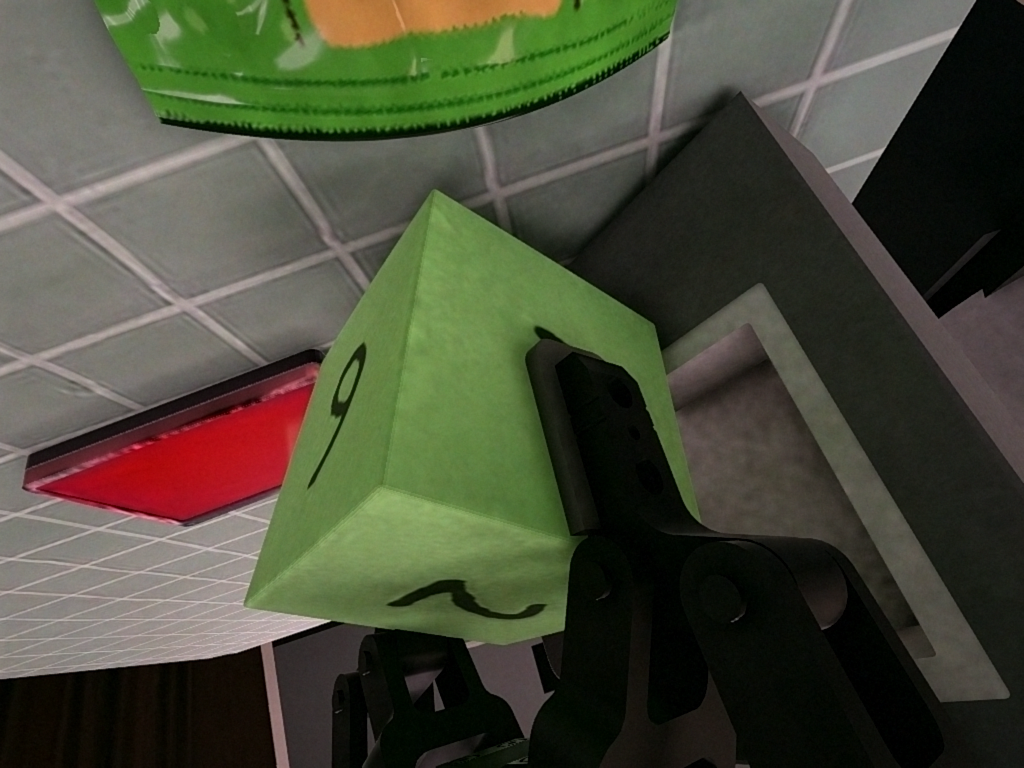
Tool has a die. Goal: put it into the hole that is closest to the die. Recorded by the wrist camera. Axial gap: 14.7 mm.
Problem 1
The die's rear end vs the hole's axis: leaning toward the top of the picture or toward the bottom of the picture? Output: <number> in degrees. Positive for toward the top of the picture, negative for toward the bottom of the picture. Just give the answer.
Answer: +19

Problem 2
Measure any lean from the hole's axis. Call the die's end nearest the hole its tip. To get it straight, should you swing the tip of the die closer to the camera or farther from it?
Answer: farther

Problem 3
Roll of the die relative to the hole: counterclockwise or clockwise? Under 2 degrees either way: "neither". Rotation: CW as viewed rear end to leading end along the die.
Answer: neither

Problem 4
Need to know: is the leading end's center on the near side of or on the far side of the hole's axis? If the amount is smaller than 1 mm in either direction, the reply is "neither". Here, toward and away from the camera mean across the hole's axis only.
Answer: far side

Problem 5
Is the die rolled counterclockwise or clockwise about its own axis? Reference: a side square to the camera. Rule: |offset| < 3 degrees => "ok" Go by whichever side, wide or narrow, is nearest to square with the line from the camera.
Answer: counterclockwise
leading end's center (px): (581, 486)
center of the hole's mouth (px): (689, 517)
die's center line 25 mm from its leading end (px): (510, 460)
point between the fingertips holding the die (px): (470, 435)
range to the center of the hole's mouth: 14.1 cm
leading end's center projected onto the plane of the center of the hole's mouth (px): (616, 483)
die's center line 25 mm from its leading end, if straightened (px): (512, 492)
